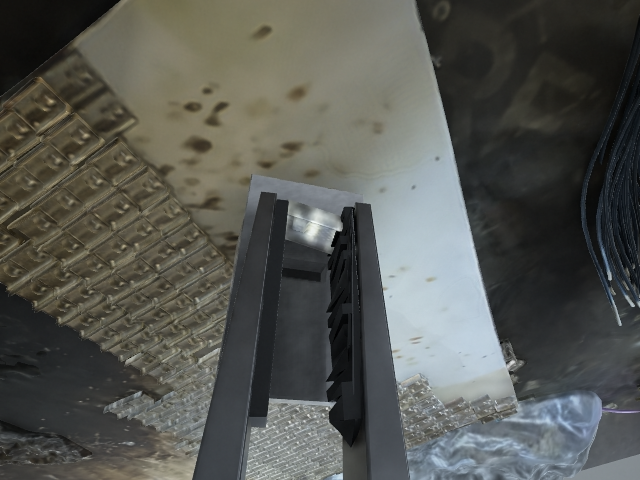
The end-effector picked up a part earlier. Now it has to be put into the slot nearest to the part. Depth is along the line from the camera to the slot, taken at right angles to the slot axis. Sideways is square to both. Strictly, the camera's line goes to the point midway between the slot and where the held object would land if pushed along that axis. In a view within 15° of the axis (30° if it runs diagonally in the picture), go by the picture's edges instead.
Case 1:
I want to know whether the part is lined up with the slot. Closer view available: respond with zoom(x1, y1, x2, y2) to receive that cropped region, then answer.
zoom(250, 180, 360, 290)
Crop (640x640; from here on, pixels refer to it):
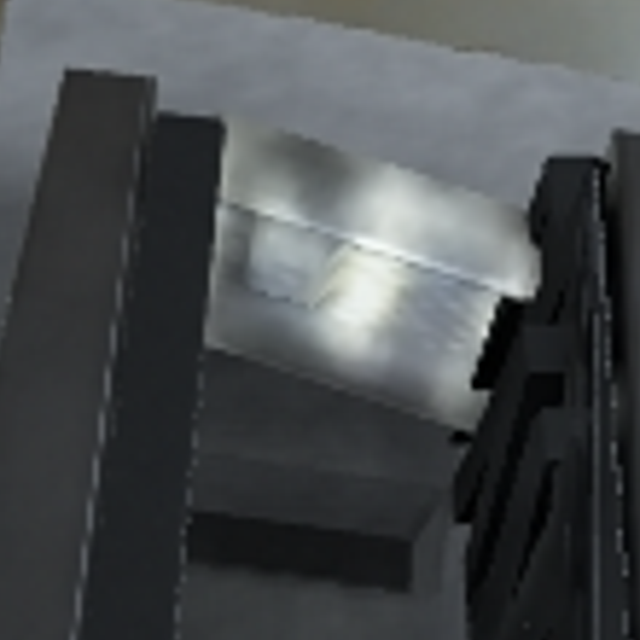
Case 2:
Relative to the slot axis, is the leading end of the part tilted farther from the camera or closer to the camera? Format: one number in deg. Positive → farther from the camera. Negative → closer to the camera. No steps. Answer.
-3.3
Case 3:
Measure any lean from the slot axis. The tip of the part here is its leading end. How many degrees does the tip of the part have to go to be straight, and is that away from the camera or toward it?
3.3°, away from the camera
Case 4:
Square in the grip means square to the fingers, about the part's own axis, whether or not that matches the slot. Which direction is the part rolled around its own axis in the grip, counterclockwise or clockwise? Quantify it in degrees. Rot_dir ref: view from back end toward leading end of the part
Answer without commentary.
Clockwise, 14.9°
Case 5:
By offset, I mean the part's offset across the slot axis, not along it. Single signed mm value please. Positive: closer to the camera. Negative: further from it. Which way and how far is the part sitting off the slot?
-4
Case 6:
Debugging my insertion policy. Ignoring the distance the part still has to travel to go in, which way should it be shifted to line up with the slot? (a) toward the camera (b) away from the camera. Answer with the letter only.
a
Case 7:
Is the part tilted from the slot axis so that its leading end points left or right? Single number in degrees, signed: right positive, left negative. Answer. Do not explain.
+7.3
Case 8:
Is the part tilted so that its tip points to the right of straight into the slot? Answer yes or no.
yes
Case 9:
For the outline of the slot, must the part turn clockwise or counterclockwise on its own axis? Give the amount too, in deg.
Counterclockwise, 15.0°
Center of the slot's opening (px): (282, 519)
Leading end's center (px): (339, 356)
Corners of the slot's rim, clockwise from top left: (121, 440), (447, 487), (443, 598), (107, 554)
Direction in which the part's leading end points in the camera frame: [-0.14, 0.54, 0.83]
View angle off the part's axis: 33.6°
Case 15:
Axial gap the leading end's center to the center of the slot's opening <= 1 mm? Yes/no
No
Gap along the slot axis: 11 mm
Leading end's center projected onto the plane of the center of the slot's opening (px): (296, 447)
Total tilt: 8.0°
